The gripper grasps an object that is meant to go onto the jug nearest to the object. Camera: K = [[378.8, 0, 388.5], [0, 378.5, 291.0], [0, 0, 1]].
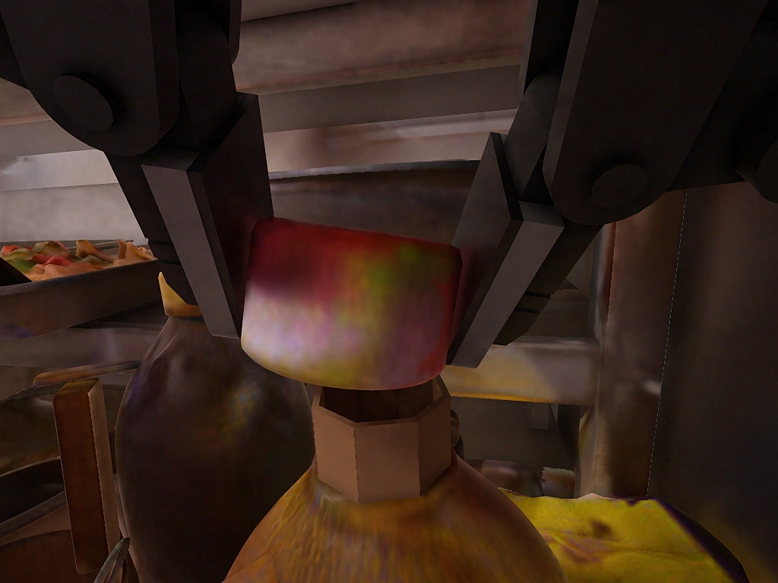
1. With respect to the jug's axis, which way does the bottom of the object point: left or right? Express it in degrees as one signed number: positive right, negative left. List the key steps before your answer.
Bottom at (345, 352)
20 mm back along its center line: (361, 242)
If it were straight, that would be at (337, 241)
The difference has a component of 24.2 px right
At about 5.86 px/mm, that's 24.2 / 5.86 = 4.1 mm
Its tail end leans asin(4.1 / 20) = 12° that way, so its bottom points left
=> -12
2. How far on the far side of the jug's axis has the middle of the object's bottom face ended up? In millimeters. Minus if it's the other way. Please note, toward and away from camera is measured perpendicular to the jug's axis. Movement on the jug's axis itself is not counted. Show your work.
Bottom at (345, 352), jug at (380, 387)
Gap along the axis ≈ 12.9 mm
Pushed straight on, it lands at (350, 416)
Its miss has a component of 25.7 px toward the camera
Scale that way ≈ 2.5 px/mm
Offset = 25.7 / 2.5 = 10.3 mm
=> -10.3
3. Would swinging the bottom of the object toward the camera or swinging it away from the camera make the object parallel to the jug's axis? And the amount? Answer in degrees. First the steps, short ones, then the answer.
If it were straight, the object would be seen about 68° from end-on
It's seen about 72° from end-on
Its tail end leans 72 - 68 = 4° away from the camera, so its bottom points toward the camera
=> away, 4°
